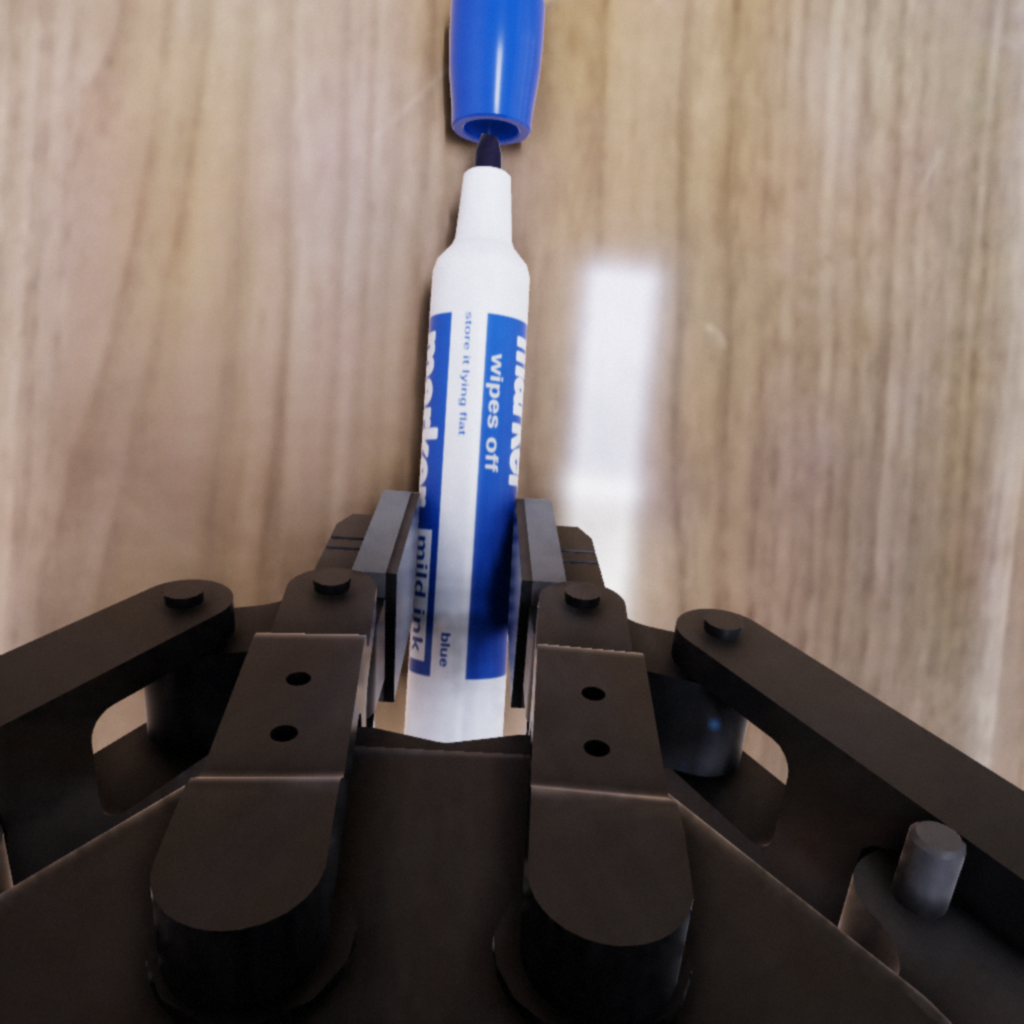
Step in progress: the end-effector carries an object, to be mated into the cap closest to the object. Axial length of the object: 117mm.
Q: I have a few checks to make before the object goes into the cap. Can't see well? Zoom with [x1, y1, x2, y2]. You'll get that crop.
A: [340, 50, 600, 310]
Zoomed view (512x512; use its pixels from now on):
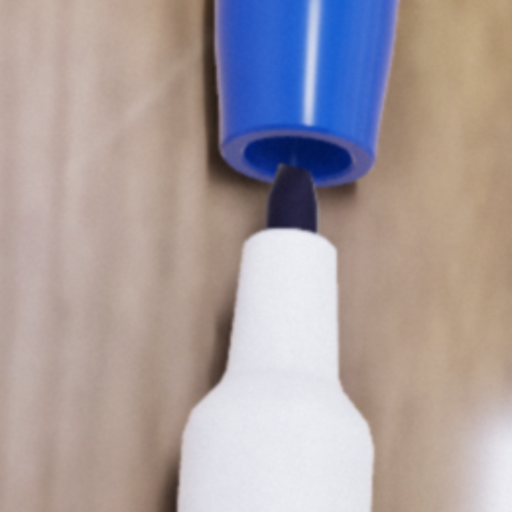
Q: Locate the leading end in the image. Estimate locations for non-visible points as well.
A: (289, 157)
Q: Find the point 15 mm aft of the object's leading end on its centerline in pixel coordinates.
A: (280, 315)
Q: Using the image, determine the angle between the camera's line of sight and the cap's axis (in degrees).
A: 69
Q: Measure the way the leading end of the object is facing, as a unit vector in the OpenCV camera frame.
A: [0.06, -1.00, 0.01]
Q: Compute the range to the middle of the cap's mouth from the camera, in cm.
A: 18.1 cm
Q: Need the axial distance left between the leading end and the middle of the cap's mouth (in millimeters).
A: 2.1
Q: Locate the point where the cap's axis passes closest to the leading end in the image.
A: (296, 181)
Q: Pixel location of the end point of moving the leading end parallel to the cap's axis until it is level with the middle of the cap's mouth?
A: (291, 135)
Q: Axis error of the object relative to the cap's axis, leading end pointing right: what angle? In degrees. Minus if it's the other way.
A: 0
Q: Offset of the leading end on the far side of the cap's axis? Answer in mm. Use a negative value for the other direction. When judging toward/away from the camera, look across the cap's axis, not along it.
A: -5.8
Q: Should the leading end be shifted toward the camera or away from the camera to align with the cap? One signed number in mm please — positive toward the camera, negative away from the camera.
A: -5.8
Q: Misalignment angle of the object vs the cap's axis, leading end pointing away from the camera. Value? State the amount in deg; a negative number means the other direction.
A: 4
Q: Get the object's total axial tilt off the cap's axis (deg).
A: 4
